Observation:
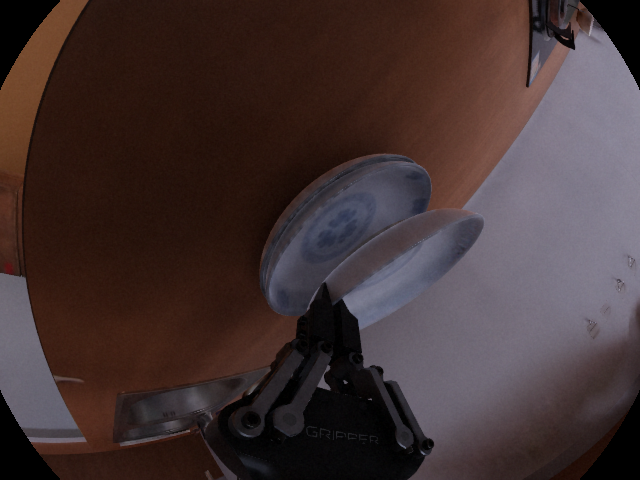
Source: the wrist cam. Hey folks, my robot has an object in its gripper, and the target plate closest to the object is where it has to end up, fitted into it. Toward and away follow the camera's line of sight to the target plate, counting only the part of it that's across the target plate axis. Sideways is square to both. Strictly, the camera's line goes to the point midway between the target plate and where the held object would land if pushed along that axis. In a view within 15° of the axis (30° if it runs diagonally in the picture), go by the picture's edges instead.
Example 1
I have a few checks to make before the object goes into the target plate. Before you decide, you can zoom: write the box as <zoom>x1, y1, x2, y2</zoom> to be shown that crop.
<zoom>230, 130, 550, 450</zoom>
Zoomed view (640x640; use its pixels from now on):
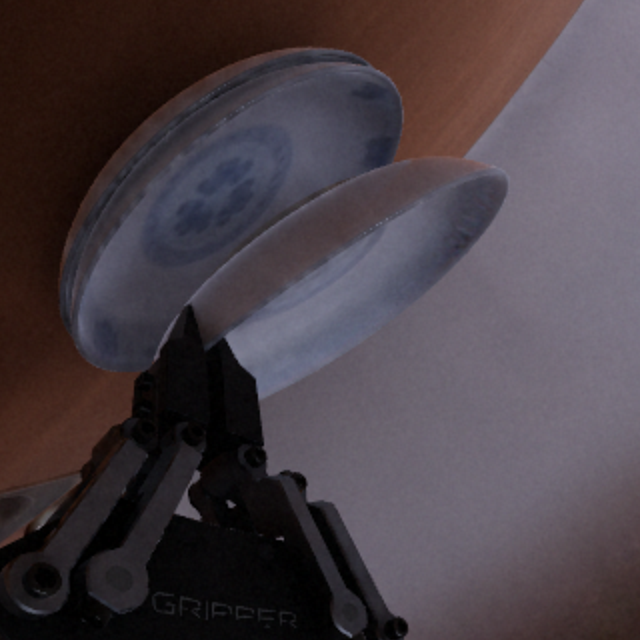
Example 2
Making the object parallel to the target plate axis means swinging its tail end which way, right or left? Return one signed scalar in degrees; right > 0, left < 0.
8
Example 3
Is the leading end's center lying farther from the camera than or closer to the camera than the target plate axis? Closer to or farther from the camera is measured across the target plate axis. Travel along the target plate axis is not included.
farther
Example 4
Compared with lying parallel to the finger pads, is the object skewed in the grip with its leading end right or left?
left
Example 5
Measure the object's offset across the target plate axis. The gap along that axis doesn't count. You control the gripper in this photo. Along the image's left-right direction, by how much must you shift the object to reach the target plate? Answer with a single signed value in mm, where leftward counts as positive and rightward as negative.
+10 mm
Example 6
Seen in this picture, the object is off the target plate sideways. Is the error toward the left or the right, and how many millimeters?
Toward the right, 10 mm
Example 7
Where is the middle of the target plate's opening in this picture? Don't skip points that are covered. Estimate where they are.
(261, 246)
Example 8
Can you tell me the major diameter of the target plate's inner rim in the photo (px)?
403 px
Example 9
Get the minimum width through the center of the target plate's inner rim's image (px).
171 px
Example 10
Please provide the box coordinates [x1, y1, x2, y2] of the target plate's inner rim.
[80, 72, 400, 370]
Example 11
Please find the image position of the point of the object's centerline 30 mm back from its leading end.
(333, 307)
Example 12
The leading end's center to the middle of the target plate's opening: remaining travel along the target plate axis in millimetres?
15 mm
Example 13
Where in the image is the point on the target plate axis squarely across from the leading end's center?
(280, 267)
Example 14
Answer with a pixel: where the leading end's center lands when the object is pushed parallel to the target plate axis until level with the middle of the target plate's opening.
(282, 238)
